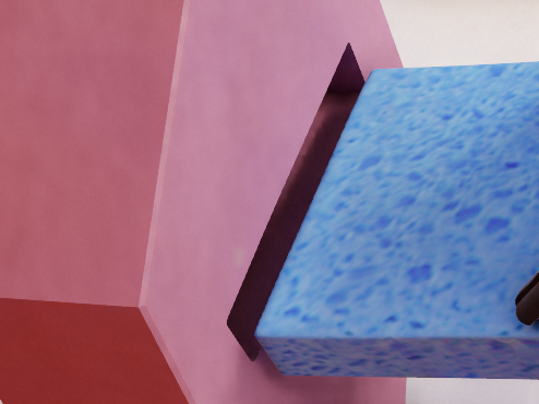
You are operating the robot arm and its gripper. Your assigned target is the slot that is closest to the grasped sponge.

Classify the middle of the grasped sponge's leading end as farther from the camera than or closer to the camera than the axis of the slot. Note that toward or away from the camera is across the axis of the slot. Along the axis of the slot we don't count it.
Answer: Farther
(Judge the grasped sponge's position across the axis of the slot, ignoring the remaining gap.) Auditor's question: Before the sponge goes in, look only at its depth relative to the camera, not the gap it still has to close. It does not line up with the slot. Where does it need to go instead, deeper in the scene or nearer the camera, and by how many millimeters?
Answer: Nearer the camera, 5.6 mm
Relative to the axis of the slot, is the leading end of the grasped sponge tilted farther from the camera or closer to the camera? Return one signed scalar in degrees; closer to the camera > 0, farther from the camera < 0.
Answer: -1
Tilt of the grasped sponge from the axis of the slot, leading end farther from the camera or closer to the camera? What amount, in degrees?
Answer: 1° farther
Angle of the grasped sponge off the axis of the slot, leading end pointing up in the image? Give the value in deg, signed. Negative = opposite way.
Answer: -3
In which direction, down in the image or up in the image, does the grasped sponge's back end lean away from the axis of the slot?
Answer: Up
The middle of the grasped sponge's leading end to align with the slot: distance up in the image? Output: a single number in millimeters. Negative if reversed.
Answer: 3.9
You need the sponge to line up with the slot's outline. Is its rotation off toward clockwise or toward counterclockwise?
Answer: It's off toward clockwise.
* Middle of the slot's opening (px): [302, 198]
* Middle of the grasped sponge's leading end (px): [322, 218]
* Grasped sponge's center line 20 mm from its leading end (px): [414, 216]
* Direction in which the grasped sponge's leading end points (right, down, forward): [-0.87, 0.03, 0.49]
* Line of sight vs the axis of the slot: 65°
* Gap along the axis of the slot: 2.1 mm
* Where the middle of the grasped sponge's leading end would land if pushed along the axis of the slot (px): [313, 218]
